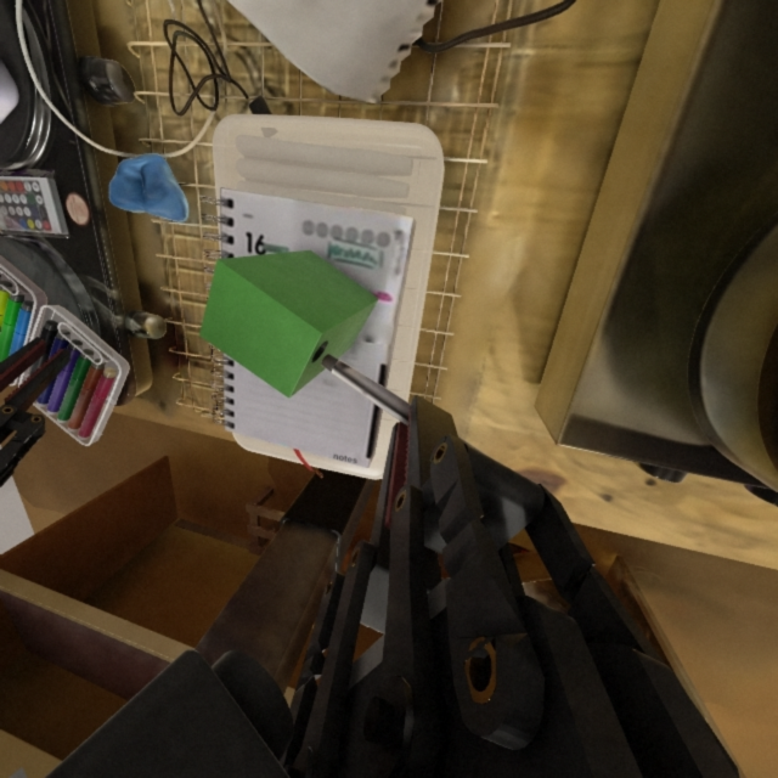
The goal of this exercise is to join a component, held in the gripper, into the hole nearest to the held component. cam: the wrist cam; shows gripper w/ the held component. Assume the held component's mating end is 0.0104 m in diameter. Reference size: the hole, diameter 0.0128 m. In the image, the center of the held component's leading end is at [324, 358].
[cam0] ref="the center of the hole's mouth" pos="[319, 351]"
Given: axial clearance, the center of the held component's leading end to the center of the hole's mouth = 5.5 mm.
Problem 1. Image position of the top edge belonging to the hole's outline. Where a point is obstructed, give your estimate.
[326, 342]
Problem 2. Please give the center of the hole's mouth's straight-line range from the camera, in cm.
17.5 cm
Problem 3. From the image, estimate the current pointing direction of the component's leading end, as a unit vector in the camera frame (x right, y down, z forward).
[-0.83, -0.55, 0.00]
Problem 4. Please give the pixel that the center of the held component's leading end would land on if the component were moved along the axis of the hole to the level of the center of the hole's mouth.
[316, 352]
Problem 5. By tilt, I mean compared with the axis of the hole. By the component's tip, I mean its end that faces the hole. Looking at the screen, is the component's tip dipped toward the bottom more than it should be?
Yes
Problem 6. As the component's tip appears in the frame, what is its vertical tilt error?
Tip tilted down
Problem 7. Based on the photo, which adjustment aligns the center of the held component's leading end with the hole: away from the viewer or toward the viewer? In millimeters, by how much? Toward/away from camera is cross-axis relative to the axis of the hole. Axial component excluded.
Unclear from this view: probably between 3 mm away and 15 mm away. I'd look again from closer, or from another side.
